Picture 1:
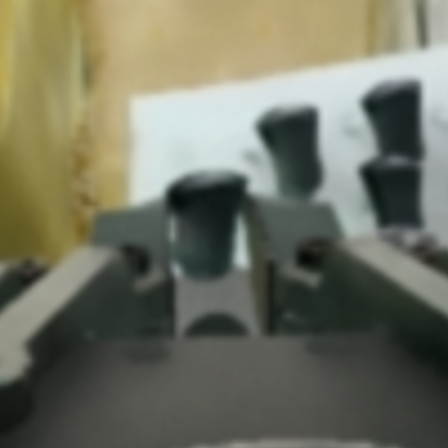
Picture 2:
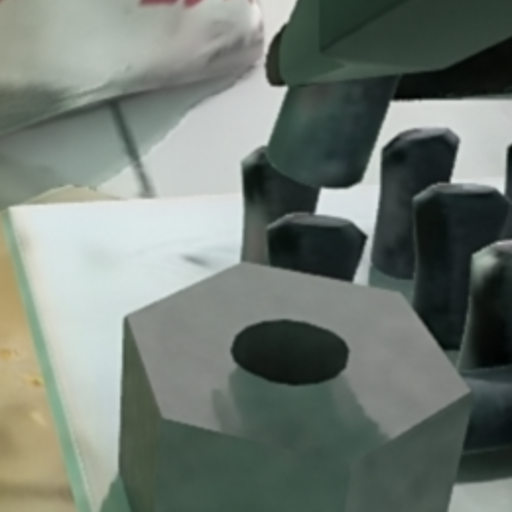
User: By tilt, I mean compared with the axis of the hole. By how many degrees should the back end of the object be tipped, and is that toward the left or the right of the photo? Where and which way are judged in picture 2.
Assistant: 12°, toward the left.
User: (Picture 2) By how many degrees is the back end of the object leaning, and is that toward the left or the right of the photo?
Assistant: 12°, toward the right.
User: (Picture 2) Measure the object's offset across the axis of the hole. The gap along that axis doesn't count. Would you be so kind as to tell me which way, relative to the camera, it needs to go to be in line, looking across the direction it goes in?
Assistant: Toward the camera
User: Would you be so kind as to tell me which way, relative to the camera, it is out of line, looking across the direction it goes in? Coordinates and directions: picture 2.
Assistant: Away from the camera
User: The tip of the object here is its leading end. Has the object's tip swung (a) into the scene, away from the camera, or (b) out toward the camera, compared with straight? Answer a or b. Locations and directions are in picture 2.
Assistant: b
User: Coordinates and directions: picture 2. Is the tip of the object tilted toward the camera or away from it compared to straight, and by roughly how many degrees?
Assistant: Toward the camera, 4°
